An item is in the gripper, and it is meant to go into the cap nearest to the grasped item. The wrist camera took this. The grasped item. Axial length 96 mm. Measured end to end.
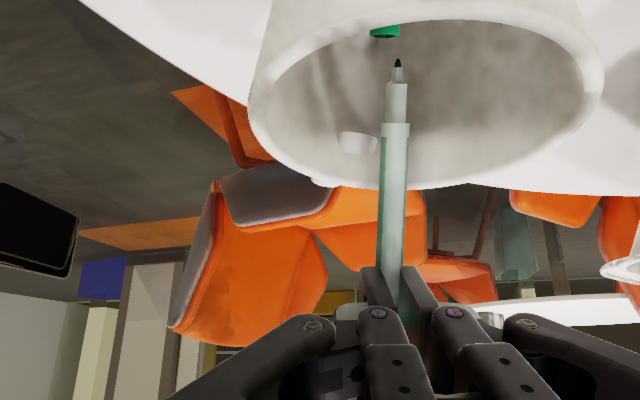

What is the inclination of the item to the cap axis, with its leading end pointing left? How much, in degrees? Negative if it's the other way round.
1

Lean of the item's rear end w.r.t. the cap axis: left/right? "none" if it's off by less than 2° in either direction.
none

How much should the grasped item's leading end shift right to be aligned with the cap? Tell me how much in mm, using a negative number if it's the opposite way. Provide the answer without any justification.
-5
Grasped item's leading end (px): (398,58)
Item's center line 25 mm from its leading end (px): (394,132)
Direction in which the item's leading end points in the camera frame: [0.01, -0.98, -0.21]
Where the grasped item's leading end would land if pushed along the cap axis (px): (399,35)
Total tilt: 1°
